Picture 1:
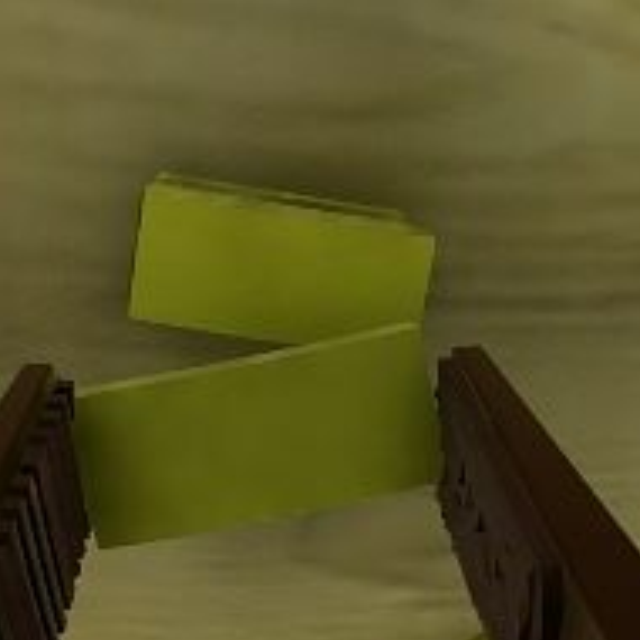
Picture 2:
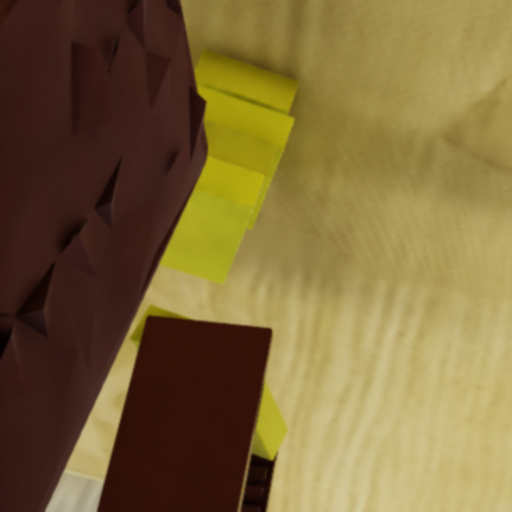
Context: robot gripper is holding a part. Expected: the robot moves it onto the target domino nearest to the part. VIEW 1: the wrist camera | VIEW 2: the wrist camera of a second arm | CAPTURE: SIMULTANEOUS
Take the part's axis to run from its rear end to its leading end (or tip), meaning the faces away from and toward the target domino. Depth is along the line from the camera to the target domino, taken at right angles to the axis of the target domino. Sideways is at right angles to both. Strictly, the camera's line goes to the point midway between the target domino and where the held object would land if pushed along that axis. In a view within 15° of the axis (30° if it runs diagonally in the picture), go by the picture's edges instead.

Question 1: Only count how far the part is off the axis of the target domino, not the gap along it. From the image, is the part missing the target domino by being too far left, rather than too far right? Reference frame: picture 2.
No
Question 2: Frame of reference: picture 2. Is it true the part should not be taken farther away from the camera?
Yes
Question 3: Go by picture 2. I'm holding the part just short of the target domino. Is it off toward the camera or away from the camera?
It's off away from the camera.
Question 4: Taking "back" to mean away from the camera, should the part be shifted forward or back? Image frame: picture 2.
forward
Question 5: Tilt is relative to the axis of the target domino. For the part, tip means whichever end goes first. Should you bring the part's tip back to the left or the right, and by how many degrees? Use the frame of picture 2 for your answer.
The left, 9.4°
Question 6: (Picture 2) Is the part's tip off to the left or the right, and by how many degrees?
The right, 9.4°
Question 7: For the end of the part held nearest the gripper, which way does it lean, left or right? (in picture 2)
left
